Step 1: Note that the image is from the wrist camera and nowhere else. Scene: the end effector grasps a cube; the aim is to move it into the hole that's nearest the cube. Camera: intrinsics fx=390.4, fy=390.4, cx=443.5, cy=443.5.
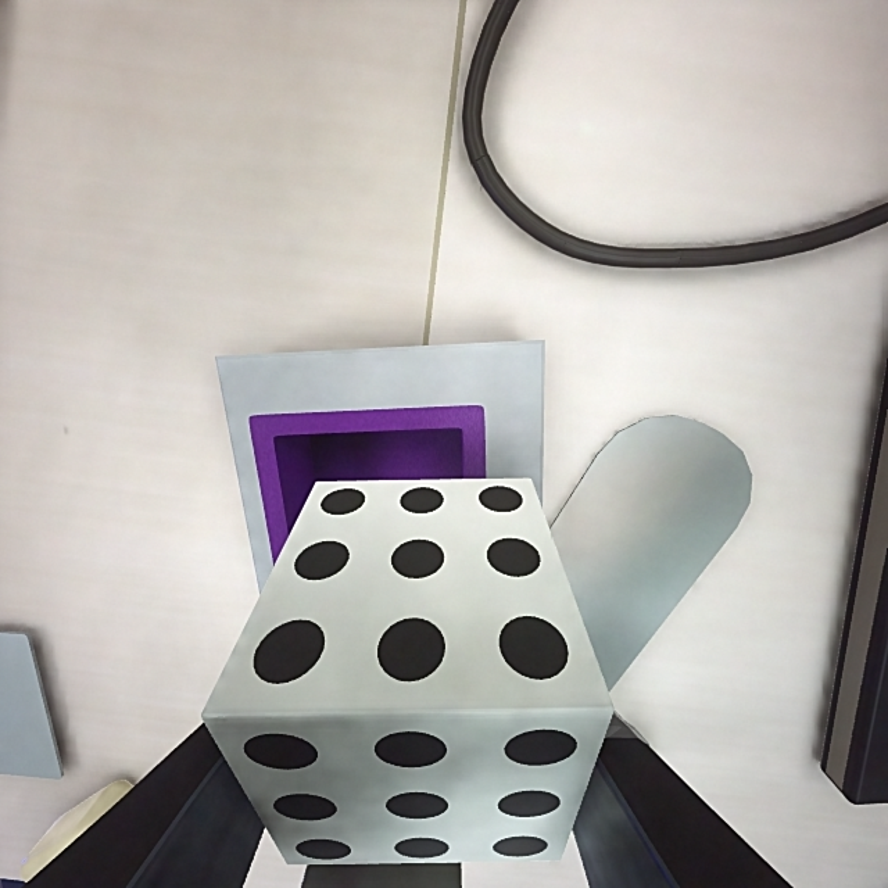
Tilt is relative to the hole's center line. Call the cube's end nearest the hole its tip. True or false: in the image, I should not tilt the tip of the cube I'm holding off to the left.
True
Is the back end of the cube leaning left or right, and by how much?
Right, 5.1°
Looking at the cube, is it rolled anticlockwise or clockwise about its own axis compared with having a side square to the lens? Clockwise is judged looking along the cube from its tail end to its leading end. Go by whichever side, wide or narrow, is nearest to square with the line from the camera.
anticlockwise
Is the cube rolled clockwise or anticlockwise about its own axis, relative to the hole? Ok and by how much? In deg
clockwise, 2.0 deg
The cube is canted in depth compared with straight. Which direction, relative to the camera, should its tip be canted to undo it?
Away from the camera
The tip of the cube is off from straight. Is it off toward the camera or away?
toward
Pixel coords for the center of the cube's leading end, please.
[427, 557]
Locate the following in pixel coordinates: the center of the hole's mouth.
[375, 519]
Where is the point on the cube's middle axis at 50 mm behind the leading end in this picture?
[419, 757]
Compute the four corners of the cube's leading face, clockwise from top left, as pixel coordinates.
[315, 479], [531, 476], [516, 619], [344, 621]
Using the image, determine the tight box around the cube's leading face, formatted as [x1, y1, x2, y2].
[315, 476, 531, 621]
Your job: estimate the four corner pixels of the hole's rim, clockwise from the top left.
[272, 435], [463, 427], [469, 596], [299, 601]
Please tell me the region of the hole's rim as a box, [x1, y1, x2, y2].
[272, 427, 469, 601]
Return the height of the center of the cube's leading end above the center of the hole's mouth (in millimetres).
16.6 mm
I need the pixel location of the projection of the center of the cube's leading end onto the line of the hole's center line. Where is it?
[365, 544]
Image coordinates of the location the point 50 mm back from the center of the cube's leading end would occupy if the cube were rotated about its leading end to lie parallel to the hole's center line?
[410, 711]
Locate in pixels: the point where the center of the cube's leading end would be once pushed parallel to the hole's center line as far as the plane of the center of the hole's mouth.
[430, 531]
